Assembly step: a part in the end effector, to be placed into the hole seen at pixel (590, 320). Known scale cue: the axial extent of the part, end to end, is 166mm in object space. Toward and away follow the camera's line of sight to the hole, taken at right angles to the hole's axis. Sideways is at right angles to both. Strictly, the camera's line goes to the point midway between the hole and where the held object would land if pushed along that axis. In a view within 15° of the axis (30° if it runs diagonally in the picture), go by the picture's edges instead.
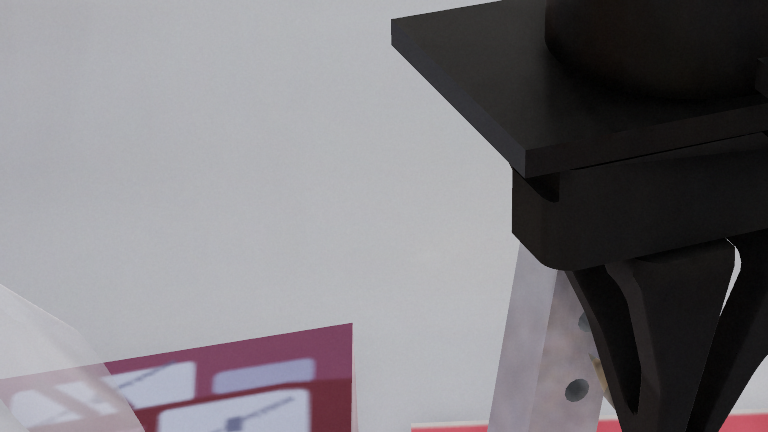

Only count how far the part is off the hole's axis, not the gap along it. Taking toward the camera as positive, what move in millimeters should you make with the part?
6.6 mm
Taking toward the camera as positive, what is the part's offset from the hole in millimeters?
-6.6 mm
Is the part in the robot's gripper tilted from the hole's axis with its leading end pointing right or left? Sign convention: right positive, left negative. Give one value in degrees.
+2
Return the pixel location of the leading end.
(587, 352)
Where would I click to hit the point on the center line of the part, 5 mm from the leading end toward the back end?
(597, 363)
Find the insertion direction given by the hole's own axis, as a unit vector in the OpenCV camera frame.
[-0.38, -0.45, 0.81]
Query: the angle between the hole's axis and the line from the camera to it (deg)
42
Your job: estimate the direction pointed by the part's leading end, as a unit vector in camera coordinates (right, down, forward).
[-0.38, -0.48, 0.79]
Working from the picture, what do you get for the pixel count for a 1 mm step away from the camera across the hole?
3.2
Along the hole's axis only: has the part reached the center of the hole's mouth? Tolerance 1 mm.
Yes
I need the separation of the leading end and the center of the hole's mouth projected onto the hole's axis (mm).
0.4
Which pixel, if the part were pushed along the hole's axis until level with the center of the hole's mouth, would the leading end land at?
(587, 351)
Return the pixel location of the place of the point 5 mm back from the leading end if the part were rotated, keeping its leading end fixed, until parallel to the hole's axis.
(597, 363)
